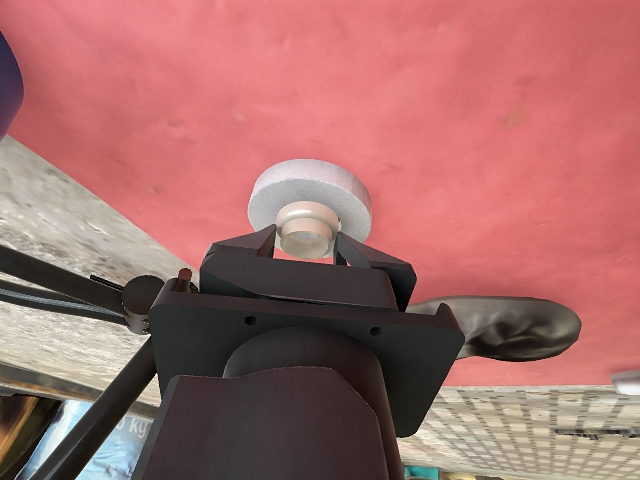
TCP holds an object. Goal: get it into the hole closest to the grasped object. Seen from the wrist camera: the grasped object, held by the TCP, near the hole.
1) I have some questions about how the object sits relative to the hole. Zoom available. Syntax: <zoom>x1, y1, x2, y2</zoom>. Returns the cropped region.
<zoom>240, 140, 370, 270</zoom>
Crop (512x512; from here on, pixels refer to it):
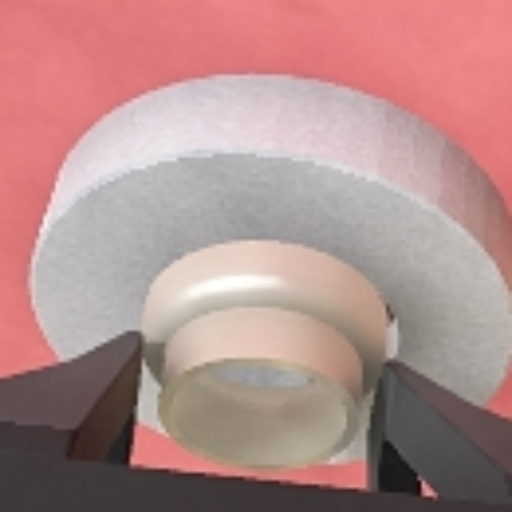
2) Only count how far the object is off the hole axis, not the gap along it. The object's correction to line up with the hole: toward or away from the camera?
Away
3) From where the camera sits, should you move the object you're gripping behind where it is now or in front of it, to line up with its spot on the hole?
Behind
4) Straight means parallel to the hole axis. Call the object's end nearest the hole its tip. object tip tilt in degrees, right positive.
-4
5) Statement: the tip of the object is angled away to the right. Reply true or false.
false
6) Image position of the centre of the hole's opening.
[270, 331]
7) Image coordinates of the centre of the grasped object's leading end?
[266, 322]
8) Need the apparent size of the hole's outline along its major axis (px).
256
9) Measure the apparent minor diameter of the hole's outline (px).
159
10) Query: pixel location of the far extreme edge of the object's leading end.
[254, 391]
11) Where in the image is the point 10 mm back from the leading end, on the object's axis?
[262, 374]
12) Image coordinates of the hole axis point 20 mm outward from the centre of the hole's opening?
[254, 428]
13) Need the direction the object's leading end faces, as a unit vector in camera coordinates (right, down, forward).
[0.04, -0.82, 0.58]
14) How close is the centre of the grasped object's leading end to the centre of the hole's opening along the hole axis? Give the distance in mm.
8.7 mm
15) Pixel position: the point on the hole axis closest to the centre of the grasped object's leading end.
[263, 372]
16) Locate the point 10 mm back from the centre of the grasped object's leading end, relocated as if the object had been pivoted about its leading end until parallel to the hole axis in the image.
[257, 373]
